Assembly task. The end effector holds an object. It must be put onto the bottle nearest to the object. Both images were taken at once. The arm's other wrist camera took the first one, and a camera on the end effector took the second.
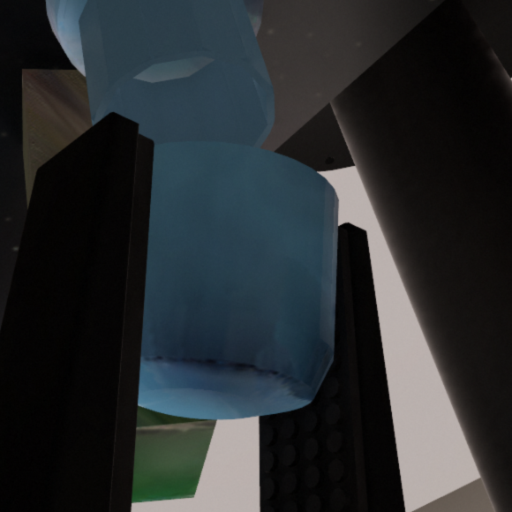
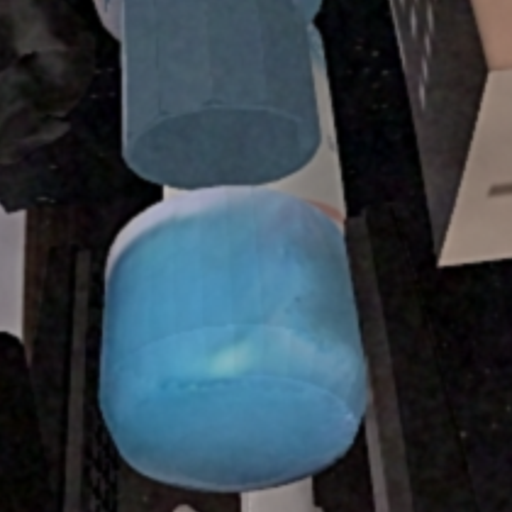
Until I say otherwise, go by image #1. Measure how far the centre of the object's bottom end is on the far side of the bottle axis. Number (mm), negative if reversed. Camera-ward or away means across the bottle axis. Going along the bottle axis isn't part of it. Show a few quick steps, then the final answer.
Image #1: leading end at (217, 200), bottle at (186, 123)
Image #2: leading end at (228, 273), bottle at (221, 152)
Let g be the gap along the axis, d the offset away from image #1's camera, and s the offset to the right in image #1
s ≈ 2.1 mm
In image #1 it looks 13.1 mm out along the axis: 0.7 g + 0.72 d - 0.01 s = 13.1
In image #2 it looks 19.2 mm out along the axis: 0.9 g - 0.27 d + 0.35 s = 19.2
Solving: g = 20.1 mm, d = -1.3 mm
Answer: -1.3
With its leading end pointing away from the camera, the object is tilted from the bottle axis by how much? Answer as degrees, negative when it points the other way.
-14
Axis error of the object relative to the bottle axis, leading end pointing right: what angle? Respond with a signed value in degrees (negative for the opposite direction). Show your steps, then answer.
Leading end at (217, 200)
30 mm back along its center line: (200, 387)
If it were straight, that would be at (257, 361)
The difference has a component of 63.1 px left
At about 7.11 px/mm, that's 63.1 / 7.11 = 8.9 mm
Its tail end leans asin(8.9 / 30) = 17° that way, so its leading end points right
Answer: 17
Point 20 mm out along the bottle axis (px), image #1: (206, 208)
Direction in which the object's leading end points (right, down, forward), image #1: [0.07, -0.87, 0.48]
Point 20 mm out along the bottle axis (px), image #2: (229, 267)
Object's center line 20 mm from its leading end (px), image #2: (233, 379)
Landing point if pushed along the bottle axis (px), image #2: (220, 158)
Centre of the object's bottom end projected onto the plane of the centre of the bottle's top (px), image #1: (196, 115)
